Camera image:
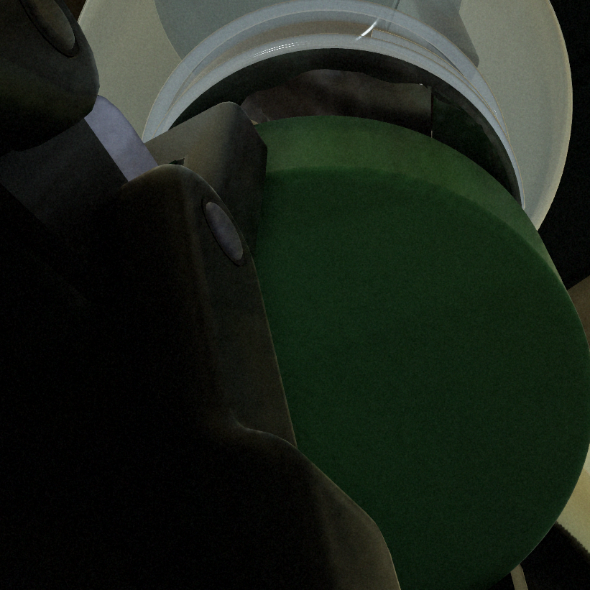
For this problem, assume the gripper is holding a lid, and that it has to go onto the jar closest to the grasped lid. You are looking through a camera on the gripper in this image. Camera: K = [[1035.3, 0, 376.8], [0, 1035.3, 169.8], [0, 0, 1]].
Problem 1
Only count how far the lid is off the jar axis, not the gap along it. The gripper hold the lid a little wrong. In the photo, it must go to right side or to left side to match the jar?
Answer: Right side
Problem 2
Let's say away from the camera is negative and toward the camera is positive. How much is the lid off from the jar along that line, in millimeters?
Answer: -12.8 mm
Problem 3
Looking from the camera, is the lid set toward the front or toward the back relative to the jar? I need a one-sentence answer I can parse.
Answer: It is set toward the back.
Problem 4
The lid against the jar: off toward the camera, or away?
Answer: away
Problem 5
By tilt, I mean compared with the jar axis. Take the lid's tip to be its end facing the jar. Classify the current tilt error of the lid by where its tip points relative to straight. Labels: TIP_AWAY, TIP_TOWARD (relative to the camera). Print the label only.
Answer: TIP_AWAY
